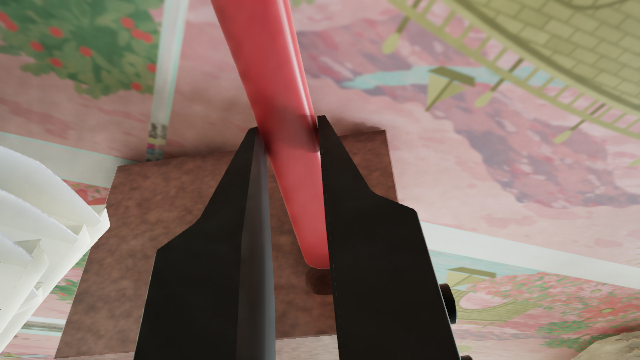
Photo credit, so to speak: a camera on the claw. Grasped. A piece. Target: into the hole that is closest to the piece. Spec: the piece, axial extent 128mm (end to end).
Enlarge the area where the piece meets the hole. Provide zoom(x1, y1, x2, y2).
zoom(220, 190, 390, 360)
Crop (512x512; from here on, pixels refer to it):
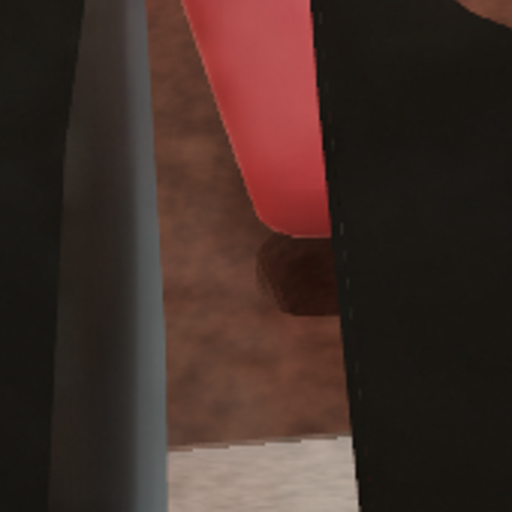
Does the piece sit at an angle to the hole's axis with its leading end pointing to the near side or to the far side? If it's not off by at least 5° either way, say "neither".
neither
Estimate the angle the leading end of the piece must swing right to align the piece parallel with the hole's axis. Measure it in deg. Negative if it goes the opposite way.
1
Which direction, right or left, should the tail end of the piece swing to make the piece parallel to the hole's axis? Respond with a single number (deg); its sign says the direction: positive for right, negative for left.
-1
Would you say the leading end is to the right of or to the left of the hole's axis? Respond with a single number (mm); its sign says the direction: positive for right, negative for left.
-0.4
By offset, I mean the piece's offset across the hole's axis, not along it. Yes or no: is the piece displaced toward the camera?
No
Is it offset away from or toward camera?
Away
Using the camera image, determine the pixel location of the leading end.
(330, 227)
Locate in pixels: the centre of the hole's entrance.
(346, 263)
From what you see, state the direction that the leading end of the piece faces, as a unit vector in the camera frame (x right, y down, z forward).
[0.15, 0.60, 0.79]
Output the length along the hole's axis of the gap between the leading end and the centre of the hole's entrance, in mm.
1.5
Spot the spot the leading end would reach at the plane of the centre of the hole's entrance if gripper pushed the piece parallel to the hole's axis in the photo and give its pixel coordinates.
(332, 233)
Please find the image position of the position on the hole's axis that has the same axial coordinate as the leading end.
(344, 257)
